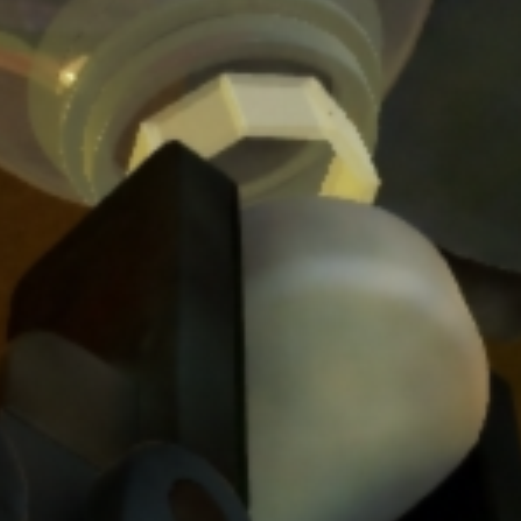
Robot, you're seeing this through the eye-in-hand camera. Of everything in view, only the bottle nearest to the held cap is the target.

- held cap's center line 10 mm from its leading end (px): [319, 411]

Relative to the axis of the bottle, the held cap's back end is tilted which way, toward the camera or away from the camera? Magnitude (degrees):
toward, 15°

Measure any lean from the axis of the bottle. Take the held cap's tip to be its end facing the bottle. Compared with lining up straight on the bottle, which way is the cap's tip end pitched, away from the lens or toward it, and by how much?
Away from the lens, 15°
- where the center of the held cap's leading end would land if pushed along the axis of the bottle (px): [239, 188]
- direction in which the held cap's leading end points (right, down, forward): [-0.07, -0.45, 0.89]

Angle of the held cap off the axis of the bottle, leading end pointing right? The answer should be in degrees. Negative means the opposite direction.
0
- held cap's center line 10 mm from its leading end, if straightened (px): [328, 433]
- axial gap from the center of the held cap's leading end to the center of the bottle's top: 18.8 mm

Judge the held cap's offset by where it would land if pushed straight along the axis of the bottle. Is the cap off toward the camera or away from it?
toward

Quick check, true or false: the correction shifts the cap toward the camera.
False
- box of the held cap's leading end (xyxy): [126, 193, 461, 477]
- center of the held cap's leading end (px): [294, 341]
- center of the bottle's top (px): [258, 214]
